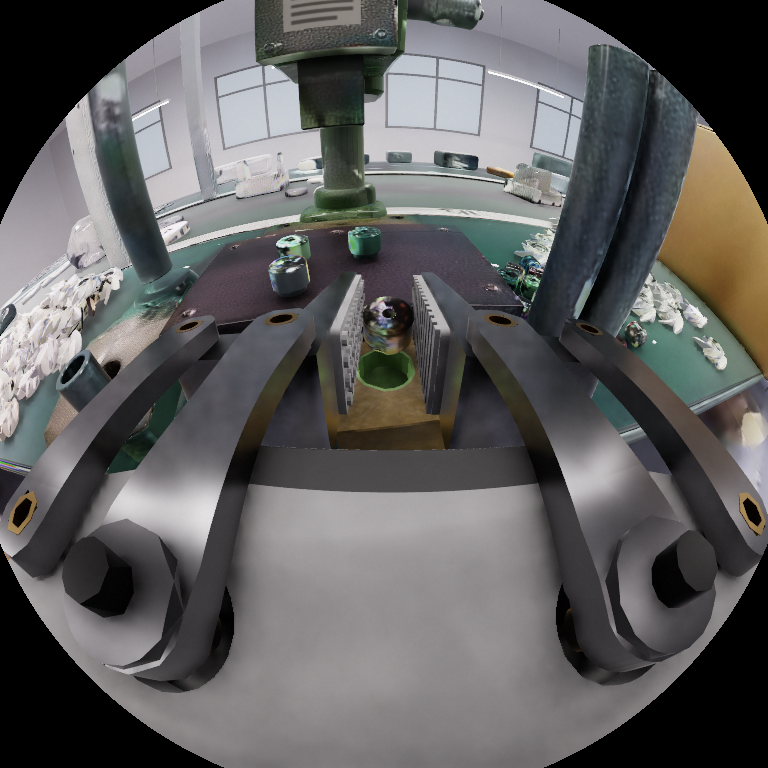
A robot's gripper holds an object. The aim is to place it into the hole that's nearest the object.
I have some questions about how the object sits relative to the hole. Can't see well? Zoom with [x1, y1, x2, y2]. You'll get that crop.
[320, 260, 480, 420]
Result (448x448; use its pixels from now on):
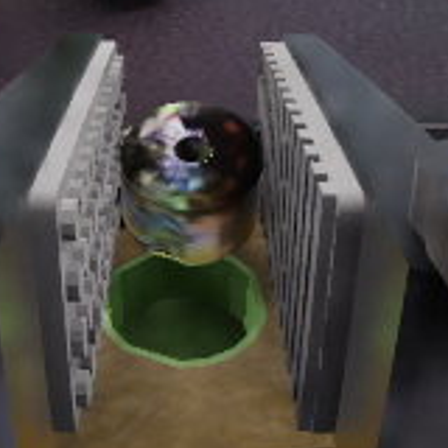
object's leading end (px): (190, 227)
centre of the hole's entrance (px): (183, 301)
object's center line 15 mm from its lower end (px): (191, 157)
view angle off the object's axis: 37°
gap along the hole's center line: 4.2 mm
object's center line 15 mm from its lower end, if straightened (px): (191, 141)
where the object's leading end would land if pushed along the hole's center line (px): (190, 249)
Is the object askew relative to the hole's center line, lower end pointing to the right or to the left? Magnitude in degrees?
0°
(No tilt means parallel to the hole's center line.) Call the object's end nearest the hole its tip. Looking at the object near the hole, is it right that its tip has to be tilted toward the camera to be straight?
Yes
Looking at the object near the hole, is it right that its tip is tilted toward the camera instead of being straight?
No
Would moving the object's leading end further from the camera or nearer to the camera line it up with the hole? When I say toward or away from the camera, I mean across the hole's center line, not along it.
nearer
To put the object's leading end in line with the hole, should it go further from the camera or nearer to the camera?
nearer
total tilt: 12°
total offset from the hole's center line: 10.6 mm
